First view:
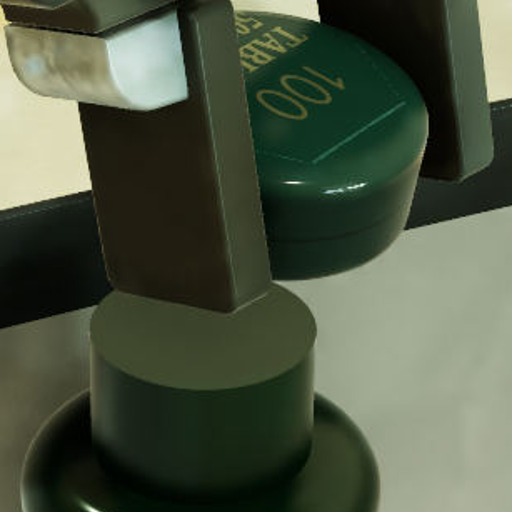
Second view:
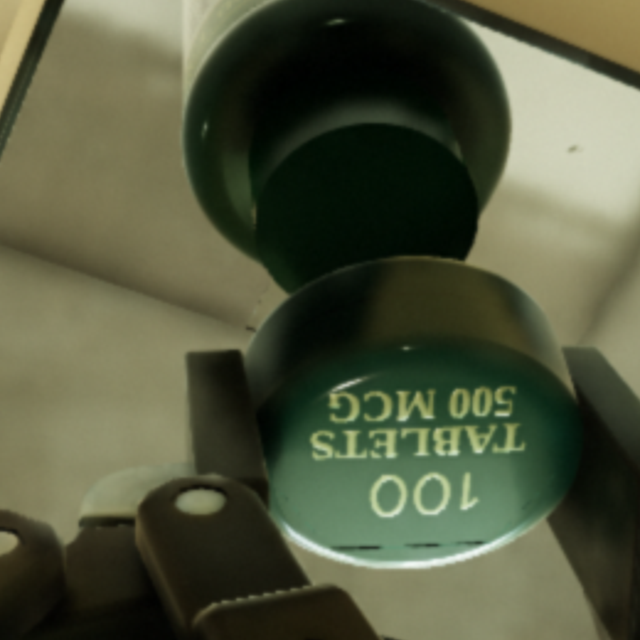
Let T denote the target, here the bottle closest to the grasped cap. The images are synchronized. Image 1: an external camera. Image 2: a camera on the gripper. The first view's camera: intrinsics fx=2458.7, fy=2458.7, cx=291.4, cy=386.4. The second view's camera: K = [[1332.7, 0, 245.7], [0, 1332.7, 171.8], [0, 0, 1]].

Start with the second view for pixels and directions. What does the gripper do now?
Swing the grasped cap's back end 3 degrees to the right and 9 degrees nearer to the camera, pivoting on its leading end. Move the grasped cap 7.8 mm nearer to the camera. Then guide it straight on.

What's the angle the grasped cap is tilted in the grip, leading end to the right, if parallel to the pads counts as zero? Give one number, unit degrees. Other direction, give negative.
2

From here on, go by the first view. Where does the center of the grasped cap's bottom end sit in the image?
(258, 189)

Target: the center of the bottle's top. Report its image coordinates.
(203, 326)

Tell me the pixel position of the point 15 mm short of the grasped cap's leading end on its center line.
(274, 92)

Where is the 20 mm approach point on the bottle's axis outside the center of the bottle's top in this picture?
(204, 197)

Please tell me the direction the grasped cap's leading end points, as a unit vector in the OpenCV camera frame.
[-0.15, 0.75, 0.64]

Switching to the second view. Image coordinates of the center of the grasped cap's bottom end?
(399, 372)

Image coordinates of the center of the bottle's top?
(366, 224)

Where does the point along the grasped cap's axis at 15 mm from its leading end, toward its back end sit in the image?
(414, 468)

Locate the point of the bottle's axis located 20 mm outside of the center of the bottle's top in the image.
(386, 306)

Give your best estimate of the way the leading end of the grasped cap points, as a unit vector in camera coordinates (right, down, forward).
[-0.02, -0.61, 0.79]

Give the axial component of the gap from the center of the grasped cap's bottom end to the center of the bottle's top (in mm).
23.4 mm

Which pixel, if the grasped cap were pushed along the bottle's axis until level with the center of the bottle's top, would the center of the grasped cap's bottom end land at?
(375, 271)

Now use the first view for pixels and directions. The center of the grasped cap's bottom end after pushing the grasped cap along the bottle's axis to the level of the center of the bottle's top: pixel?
(253, 342)

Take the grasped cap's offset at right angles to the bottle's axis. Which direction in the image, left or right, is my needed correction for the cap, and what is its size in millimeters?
Left, 6.9 mm

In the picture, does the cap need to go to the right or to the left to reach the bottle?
It needs to go to the left.
